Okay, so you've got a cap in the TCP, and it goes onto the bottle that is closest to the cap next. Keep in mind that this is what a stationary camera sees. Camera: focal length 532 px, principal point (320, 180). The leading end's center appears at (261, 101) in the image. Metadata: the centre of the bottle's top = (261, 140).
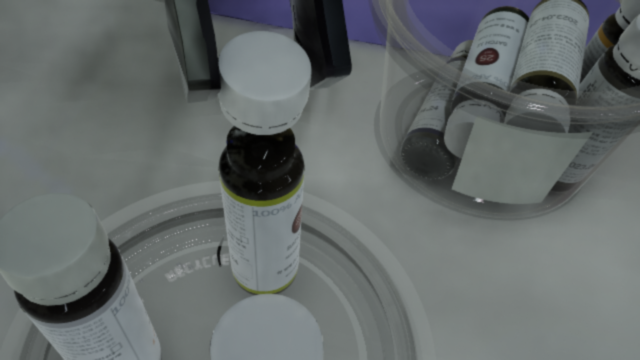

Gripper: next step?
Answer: Tilt the cap's top 4.3° left and 8.6° away from the camera, pivoting on its leading end. Move the cap 0.05 cm left. Then slide it straight on.

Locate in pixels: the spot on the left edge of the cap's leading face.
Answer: (219, 99)

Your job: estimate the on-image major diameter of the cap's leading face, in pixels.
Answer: 84

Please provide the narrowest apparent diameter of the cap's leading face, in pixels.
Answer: 65

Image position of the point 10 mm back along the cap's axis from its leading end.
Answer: (264, 74)

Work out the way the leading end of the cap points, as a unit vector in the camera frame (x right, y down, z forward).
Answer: [-0.15, 0.50, 0.85]

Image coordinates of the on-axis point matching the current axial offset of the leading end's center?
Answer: (259, 102)

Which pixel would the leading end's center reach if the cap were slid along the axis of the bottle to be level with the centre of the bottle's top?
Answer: (262, 139)
